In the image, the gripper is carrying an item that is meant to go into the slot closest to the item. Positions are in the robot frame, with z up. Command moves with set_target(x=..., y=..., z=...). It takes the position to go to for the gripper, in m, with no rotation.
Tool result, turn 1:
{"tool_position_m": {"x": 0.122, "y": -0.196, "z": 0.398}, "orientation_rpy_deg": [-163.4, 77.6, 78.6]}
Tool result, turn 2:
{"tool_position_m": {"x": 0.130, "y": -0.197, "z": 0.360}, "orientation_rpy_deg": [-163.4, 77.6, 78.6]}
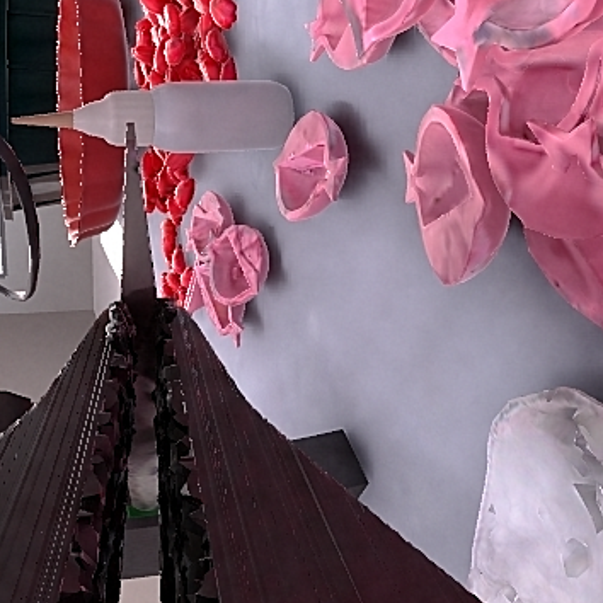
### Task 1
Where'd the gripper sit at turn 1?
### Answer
{"x": 0.122, "y": -0.196, "z": 0.398}
